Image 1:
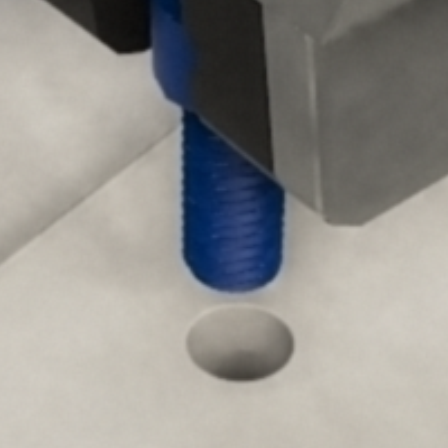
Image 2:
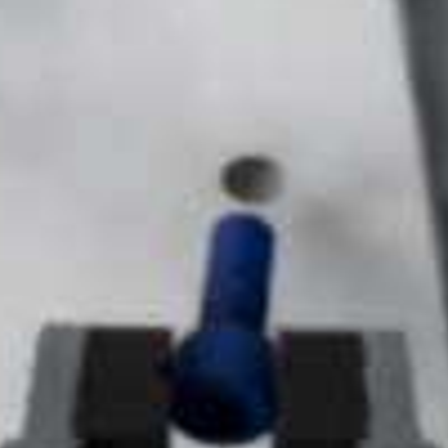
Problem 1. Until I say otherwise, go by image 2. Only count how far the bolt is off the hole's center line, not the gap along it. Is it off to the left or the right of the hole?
left

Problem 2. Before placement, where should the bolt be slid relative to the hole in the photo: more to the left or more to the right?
It should be slid more to the right.

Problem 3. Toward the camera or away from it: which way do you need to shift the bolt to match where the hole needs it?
Away

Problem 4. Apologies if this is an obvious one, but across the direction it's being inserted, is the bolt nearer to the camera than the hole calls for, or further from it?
nearer
